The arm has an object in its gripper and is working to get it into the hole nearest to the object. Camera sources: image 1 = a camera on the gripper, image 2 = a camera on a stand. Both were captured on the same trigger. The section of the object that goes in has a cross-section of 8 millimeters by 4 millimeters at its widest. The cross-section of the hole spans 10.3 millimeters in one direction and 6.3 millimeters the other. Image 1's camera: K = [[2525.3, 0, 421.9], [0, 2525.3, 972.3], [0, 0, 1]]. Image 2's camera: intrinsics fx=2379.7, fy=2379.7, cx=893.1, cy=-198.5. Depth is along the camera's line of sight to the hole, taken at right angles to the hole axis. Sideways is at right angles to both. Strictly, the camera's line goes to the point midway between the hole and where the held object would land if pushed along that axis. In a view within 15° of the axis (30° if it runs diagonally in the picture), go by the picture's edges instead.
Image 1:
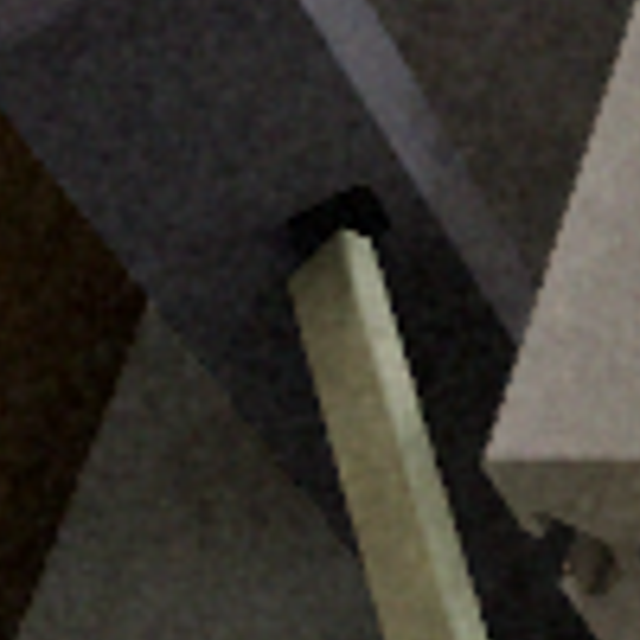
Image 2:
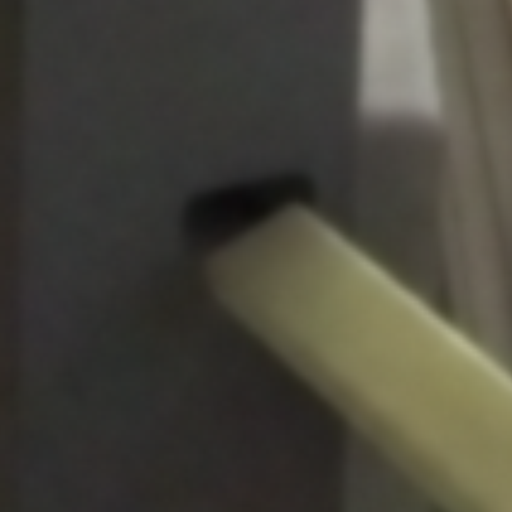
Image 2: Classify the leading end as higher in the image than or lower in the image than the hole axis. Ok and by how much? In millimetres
Lower, 1.1 mm

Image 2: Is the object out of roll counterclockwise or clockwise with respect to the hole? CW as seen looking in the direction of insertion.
Counterclockwise

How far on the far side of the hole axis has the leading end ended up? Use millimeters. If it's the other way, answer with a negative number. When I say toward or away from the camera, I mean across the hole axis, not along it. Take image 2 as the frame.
-0.2

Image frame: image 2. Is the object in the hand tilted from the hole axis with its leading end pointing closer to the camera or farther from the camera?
Closer

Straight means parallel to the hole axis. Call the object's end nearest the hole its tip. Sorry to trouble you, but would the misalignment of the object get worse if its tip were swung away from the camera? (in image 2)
No

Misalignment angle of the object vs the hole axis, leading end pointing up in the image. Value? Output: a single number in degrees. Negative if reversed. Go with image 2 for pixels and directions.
5

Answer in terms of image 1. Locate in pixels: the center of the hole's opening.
(328, 231)

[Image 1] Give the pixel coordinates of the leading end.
(327, 258)

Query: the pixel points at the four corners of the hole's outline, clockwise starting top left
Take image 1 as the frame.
(259, 234), (364, 179), (396, 228), (293, 281)

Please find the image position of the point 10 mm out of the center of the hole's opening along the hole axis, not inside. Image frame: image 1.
(348, 310)

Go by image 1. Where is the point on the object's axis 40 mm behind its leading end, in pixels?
(433, 631)

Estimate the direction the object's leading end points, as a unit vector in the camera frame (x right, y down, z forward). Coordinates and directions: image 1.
[-0.23, -0.87, 0.44]

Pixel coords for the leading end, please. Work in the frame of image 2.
(254, 246)

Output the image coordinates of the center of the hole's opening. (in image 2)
(249, 224)

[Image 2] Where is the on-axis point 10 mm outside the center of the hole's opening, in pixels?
(323, 271)

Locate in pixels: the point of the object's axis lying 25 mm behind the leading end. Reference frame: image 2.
(450, 418)

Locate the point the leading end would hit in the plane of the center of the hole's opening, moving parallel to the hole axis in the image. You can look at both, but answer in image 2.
(237, 236)

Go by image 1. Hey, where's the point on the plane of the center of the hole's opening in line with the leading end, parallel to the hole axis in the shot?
(323, 241)

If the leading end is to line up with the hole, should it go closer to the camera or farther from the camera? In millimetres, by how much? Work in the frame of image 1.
Closer, 0.9 mm

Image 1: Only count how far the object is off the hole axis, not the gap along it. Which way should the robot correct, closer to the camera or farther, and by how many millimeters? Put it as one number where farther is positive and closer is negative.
-0.9 mm
